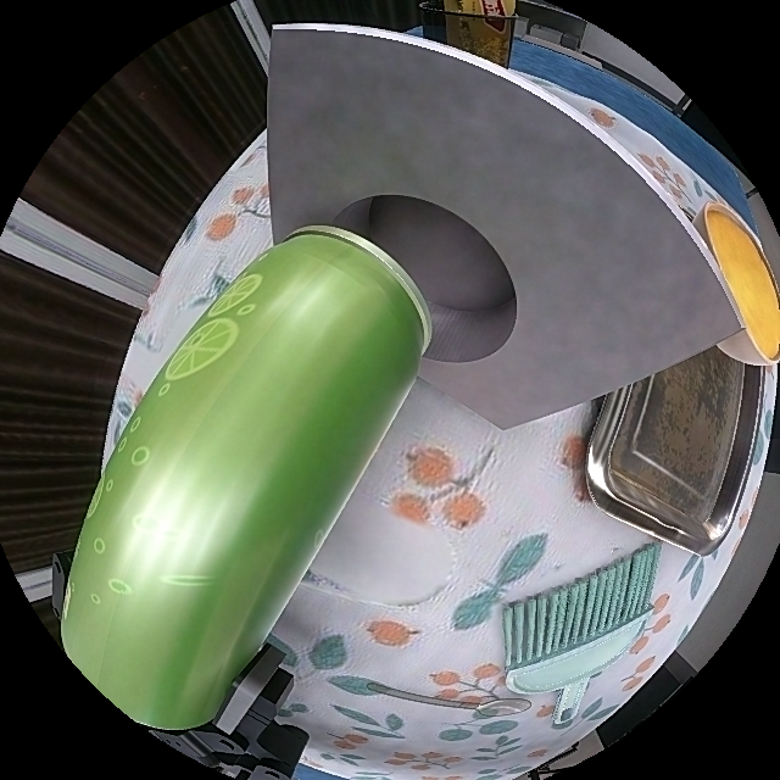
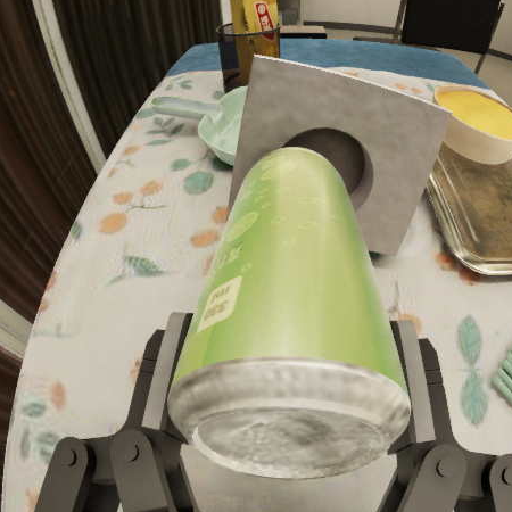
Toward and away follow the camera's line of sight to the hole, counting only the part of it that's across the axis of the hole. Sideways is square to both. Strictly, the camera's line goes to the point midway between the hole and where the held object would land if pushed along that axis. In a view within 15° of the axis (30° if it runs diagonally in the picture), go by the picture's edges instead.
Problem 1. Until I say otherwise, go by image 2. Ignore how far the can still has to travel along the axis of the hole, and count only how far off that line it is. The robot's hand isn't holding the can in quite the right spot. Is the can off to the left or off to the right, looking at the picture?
It's off to the left.
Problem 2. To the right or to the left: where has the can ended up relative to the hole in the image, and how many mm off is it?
To the left, 18.0 mm
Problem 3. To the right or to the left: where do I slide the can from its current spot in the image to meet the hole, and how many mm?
To the right, 18.0 mm
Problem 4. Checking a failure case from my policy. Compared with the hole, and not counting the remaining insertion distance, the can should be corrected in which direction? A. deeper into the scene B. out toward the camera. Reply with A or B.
B
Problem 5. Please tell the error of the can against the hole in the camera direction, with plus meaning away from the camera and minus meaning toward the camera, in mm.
+5.5 mm
